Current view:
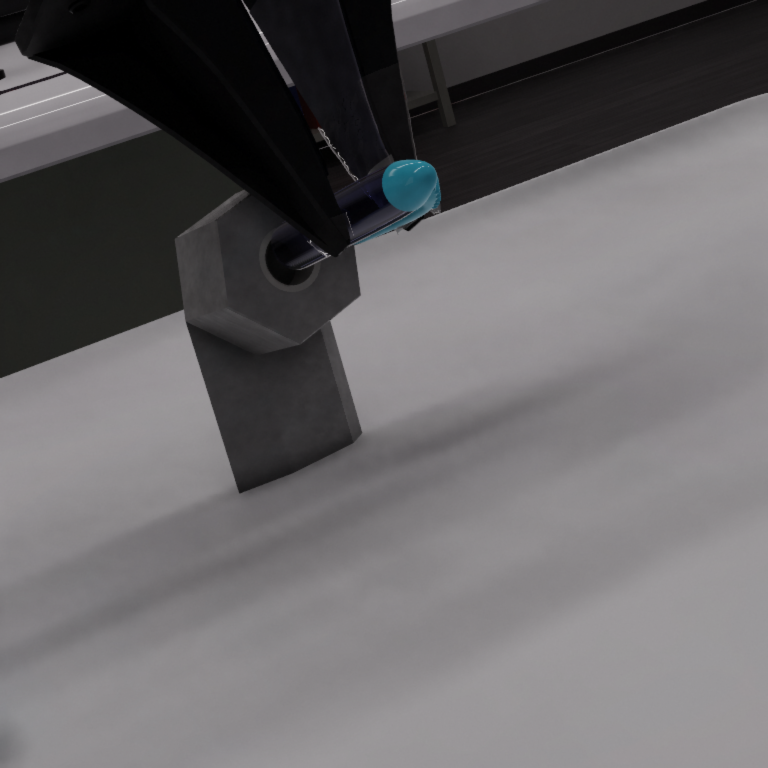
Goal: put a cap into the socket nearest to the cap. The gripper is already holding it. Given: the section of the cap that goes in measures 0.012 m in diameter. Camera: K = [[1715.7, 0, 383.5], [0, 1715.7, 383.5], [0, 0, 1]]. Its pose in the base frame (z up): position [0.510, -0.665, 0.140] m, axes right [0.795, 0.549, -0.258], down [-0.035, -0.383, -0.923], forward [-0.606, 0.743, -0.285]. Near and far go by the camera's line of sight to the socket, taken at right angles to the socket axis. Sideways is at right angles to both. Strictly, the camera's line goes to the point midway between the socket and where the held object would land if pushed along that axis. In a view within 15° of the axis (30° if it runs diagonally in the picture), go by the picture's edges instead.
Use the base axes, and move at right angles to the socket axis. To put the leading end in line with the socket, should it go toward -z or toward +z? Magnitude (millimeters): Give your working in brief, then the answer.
Move toward the bottom of the picture ≈ 2.6 mm, along [0.19, -0.10, -0.98]
Move further from the camera ≈ -0.2 mm, along [0.38, 0.92, -0.02]
z: 2.6 × -0.98 + -0.2 × -0.02 = -2.5 mm
Answer: -z, 2.5 mm
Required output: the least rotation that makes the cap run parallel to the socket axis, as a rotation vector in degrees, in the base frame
[1, 3, -1]
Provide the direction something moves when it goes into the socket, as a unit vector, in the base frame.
[-0.90, 0.37, -0.21]
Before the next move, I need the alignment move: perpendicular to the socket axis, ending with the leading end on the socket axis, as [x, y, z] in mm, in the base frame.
[0.4, -0.5, -2.5]
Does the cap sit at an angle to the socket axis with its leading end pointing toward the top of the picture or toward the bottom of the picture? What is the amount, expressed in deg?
Down, 3°
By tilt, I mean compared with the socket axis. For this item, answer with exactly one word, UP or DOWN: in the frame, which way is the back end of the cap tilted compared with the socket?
UP
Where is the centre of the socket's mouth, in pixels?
(290, 258)
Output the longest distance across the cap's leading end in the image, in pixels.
51 px
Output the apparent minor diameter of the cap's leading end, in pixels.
45 px
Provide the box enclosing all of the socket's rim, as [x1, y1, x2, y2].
[265, 231, 314, 285]
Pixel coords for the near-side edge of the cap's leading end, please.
(272, 253)
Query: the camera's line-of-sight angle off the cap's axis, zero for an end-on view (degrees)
27°
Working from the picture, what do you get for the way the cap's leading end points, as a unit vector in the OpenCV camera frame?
[-0.45, 0.14, 0.88]
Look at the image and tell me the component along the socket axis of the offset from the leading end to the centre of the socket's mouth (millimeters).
4.1 mm
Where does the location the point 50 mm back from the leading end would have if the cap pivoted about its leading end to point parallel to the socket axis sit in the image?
(394, 207)
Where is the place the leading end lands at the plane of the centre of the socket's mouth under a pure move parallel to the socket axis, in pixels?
(287, 247)
